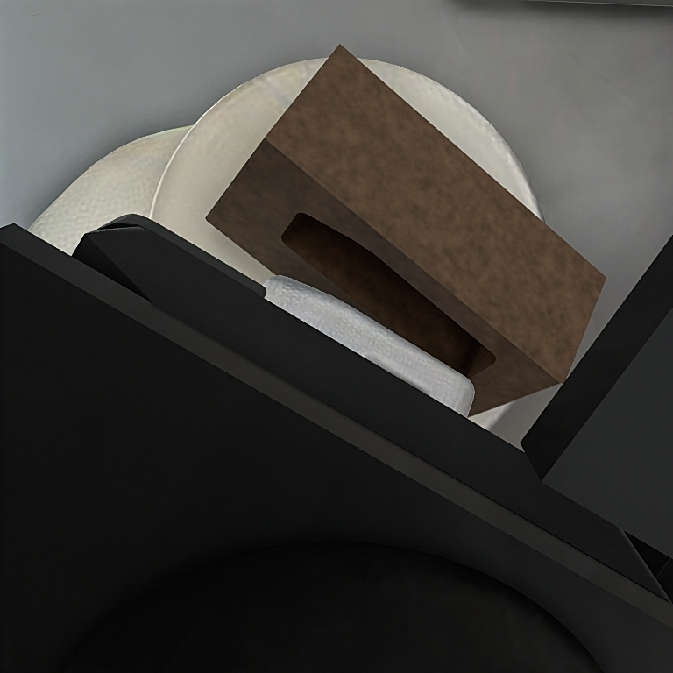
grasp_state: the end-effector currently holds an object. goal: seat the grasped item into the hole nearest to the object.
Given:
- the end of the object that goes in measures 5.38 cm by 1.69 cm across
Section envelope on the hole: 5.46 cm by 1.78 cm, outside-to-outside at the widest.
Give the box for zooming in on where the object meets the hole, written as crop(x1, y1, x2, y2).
crop(190, 150, 530, 490)
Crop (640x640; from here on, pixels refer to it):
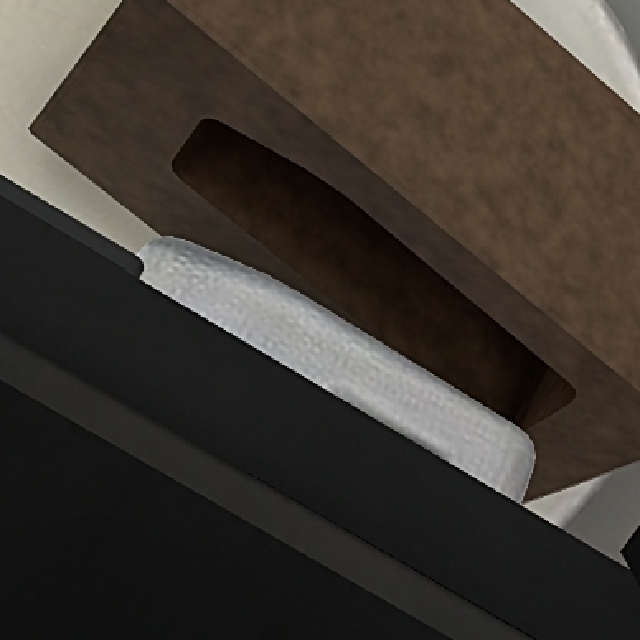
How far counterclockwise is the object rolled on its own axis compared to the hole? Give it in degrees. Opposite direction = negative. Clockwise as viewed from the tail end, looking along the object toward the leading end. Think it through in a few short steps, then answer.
Across its leading end, its midline runs from [152, 241] to [518, 459]
Matched to the hole, that would run from [161, 230] to [505, 466]
So it's rolled about 7° counterclockwise
Final answer: 7
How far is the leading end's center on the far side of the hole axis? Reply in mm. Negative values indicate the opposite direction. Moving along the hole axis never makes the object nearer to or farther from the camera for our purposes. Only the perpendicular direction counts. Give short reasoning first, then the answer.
Leading end at [339, 352], hole at [375, 280]
Gap along the axis ≈ 4.8 mm
Pushed straight in, it lands at [356, 323]
Its miss has a component of 46.7 px away from the camera
Scale that way ≈ 4.68 px/mm
Offset = 46.7 / 4.68 = 10.0 mm
Final answer: 10.0
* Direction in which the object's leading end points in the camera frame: [0.37, -0.77, 0.51]
